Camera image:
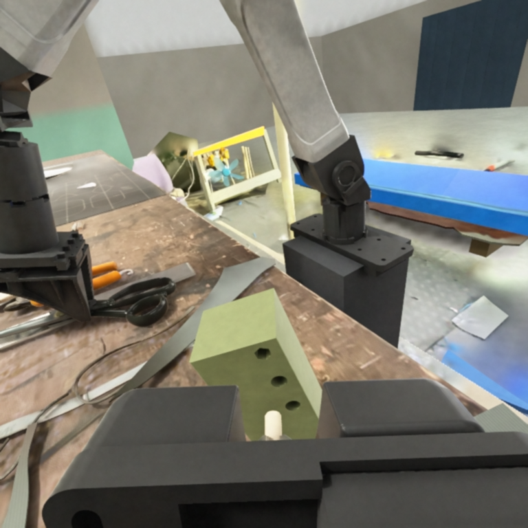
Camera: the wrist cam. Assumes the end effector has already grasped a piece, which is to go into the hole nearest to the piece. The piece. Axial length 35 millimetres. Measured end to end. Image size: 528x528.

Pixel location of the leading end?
(273, 412)
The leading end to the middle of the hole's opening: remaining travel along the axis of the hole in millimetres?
15 mm
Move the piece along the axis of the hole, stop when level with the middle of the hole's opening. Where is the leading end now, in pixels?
(272, 387)
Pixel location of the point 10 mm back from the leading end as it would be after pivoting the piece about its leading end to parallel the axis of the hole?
(273, 432)
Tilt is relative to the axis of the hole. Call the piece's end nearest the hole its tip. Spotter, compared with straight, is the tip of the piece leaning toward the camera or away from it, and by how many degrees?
Toward the camera, 13°
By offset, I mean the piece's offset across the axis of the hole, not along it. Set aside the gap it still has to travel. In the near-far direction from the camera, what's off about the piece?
It's too far from the camera.
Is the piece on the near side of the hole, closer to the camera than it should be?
No
